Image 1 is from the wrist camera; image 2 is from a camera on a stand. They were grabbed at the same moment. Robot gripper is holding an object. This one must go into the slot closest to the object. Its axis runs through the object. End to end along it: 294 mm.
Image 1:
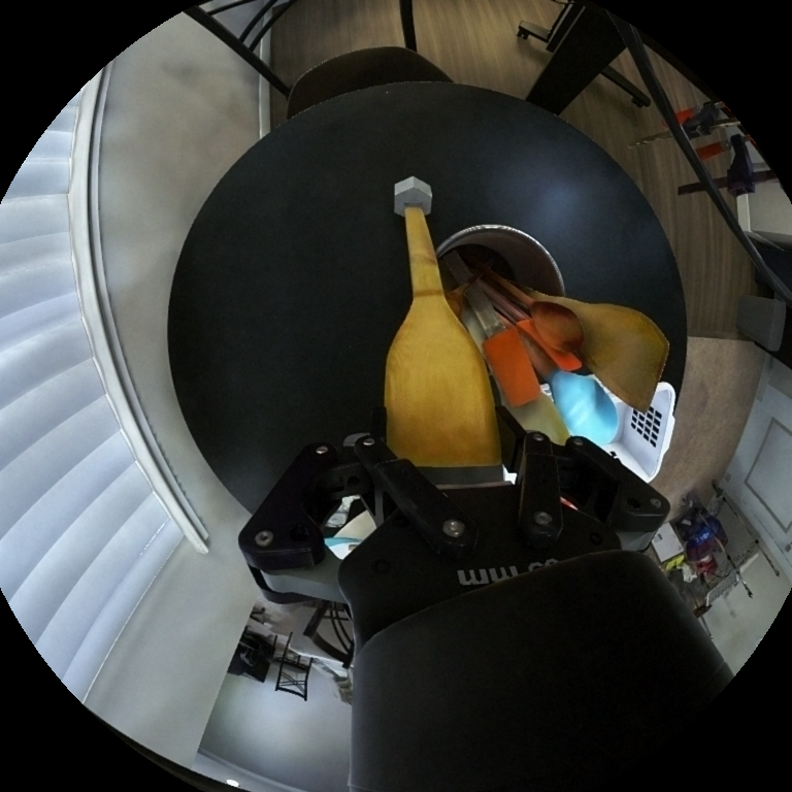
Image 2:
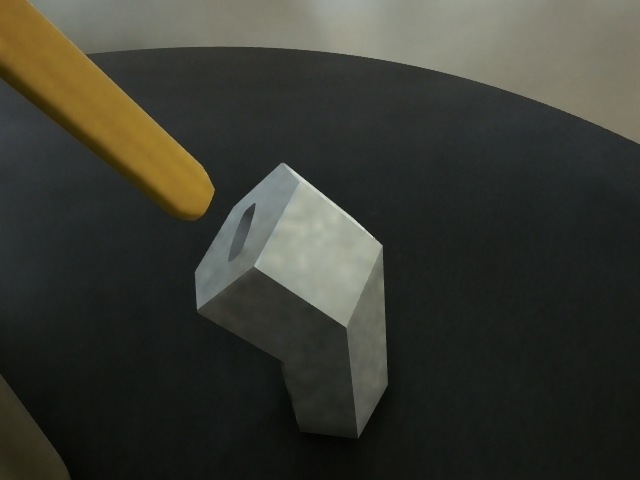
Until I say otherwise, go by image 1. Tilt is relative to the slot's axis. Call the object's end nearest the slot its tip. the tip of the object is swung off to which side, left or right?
left

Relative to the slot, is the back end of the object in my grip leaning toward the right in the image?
Yes

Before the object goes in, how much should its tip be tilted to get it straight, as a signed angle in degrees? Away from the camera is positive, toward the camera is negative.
-8°

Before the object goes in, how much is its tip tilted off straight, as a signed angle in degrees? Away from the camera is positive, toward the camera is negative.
+8°

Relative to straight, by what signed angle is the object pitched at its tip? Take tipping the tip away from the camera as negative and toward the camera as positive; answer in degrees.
-8°
